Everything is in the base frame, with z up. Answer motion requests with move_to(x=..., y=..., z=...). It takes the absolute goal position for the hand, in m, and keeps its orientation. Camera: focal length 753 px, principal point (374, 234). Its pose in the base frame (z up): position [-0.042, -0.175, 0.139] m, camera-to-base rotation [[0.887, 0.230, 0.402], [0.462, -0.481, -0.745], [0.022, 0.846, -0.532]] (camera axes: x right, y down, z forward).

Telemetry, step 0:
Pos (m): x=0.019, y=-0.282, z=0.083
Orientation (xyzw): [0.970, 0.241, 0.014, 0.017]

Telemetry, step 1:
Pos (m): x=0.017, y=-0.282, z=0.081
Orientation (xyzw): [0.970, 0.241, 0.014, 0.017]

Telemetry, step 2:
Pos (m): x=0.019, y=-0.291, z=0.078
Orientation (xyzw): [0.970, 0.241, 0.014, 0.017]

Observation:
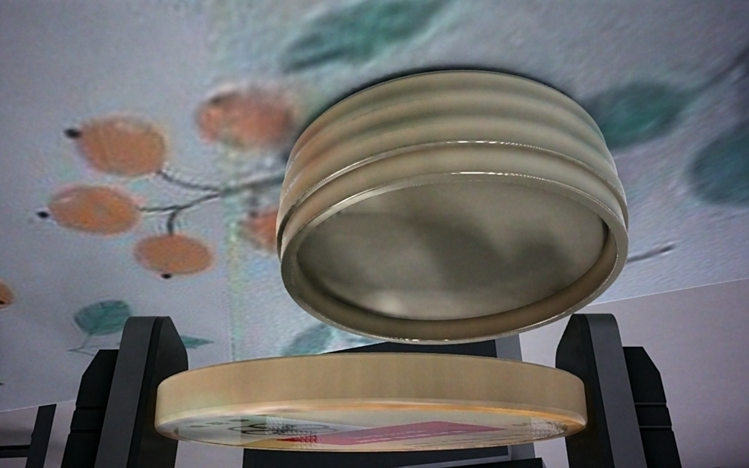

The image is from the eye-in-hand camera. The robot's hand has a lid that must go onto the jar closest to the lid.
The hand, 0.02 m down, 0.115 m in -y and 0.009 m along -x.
move_to(x=0.010, y=-0.406, z=0.058)

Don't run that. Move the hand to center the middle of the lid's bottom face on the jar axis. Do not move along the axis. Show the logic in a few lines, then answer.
Now at x=0.019, y=-0.291, z=0.078
Move by x=0.019, y=0.002, z=0.000
x: 0.019 + 0.019 = 0.038
y: -0.291 + 0.002 = -0.289
z: 0.078 + 0.000 = 0.078
So: move_to(x=0.038, y=-0.289, z=0.078)

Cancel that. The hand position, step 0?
x=0.019, y=-0.282, z=0.083
